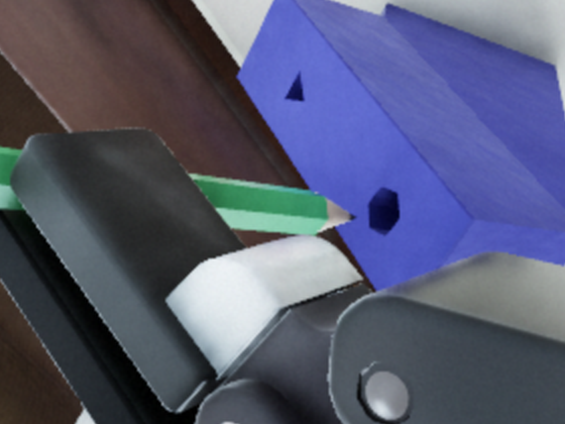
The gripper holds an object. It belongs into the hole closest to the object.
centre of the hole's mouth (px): (383, 211)
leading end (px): (355, 217)
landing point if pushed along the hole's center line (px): (361, 218)
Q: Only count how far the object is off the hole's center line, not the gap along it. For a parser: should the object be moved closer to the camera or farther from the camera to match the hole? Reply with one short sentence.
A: It should be moved closer to the camera.
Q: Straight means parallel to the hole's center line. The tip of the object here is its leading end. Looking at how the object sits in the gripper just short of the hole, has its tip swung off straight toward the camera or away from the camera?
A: Its tip has swung 9.9° away from the camera.
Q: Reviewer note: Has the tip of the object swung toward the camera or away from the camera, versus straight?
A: The tip has swung 9.9° away from the camera.
